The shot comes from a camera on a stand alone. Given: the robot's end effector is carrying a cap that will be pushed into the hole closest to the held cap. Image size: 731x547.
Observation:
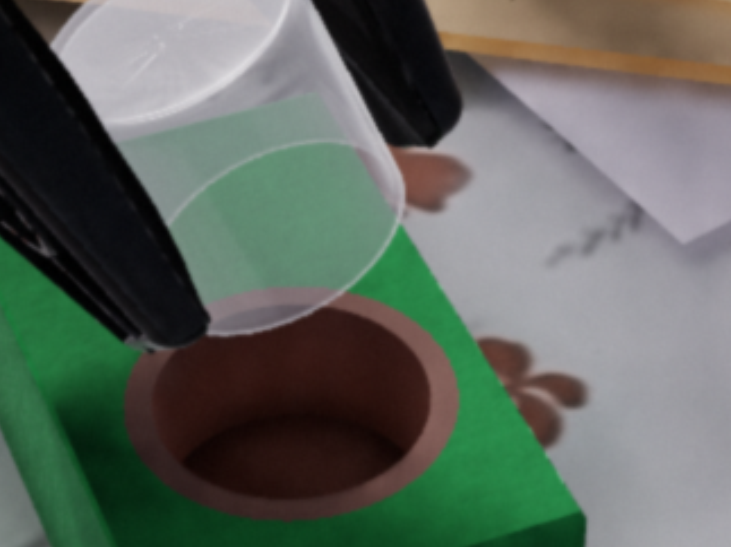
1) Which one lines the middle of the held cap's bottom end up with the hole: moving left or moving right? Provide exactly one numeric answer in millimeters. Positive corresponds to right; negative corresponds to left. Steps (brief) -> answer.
Bottom at [274, 234], hole at [291, 398]
Gap along the axis ≈ 19.3 mm
Pushed straight in, it lands at [280, 384]
Its miss has a component of 10.7 px left
Scale that way ≈ 10.36 px/mm
Offset = 10.7 / 10.36 = 1.0 mm
=> 1.0

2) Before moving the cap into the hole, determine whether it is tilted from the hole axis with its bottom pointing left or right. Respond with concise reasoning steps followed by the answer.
Bottom at [274, 234]
20 mm back along its center line: [190, 76]
If it were straight, that would be at [268, 64]
The difference has a component of 78.8 px left
At about 11.29 px/mm, that's 78.8 / 11.29 = 7.0 mm
Its rear end leans asin(7.0 / 20) = 20° that way, so its bottom points right
=> Right

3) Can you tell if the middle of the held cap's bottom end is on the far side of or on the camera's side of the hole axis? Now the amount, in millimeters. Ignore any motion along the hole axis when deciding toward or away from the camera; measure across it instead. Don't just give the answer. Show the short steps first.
Bottom at [274, 234], hole at [291, 398]
Gap along the axis ≈ 19.3 mm
Pushed straight in, it lands at [280, 384]
Its miss has a component of 14.2 px away from the camera
Scale that way ≈ 7.21 px/mm
Offset = 14.2 / 7.21 = 2.0 mm
=> Far side, 2.0 mm

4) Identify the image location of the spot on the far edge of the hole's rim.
[287, 304]

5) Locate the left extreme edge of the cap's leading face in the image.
[145, 276]

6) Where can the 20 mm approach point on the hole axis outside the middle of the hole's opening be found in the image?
[286, 242]

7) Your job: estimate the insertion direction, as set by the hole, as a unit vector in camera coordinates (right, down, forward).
[-0.01, 0.79, 0.62]

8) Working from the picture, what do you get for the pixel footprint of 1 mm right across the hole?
10.4

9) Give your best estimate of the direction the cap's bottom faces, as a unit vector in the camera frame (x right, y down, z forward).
[0.34, 0.73, 0.59]

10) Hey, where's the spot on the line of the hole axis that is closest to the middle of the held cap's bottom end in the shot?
[286, 247]
